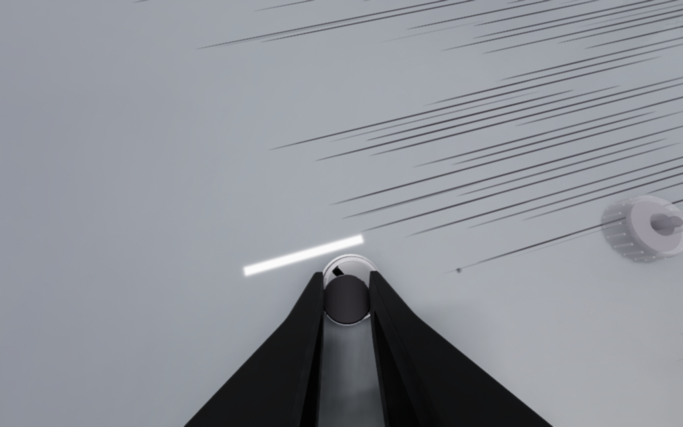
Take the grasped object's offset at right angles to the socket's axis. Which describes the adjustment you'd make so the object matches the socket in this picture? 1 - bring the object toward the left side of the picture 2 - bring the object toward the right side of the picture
2
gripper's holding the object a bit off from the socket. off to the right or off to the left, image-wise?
to the left
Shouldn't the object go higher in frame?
Yes
